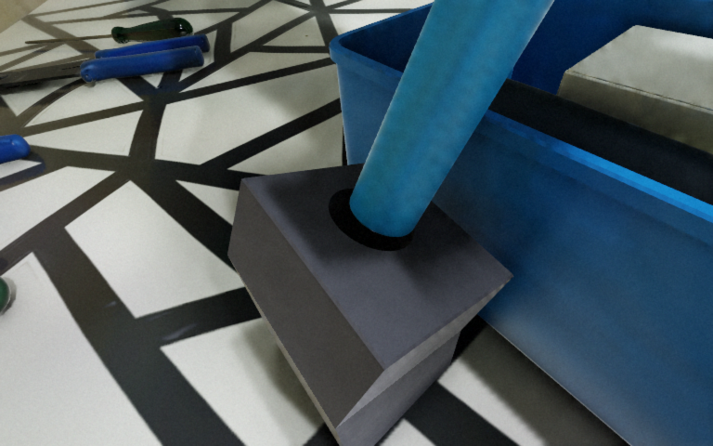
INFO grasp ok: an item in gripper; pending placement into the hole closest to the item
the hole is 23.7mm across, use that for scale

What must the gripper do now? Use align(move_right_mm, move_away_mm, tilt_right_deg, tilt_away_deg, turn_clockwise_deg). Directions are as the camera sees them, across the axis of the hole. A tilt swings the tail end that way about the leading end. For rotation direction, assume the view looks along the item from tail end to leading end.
align(-1.7, -1.8, 0, 1, 0)
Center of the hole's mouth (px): (372, 217)
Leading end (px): (381, 213)
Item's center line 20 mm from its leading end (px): (415, 148)
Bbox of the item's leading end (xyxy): [348, 190, 413, 238]
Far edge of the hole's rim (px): (383, 196)
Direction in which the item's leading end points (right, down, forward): [-0.34, 0.72, 0.61]
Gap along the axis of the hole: 1 mm
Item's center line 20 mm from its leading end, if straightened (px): (416, 147)
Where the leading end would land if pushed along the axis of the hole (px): (379, 216)
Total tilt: 1 degree
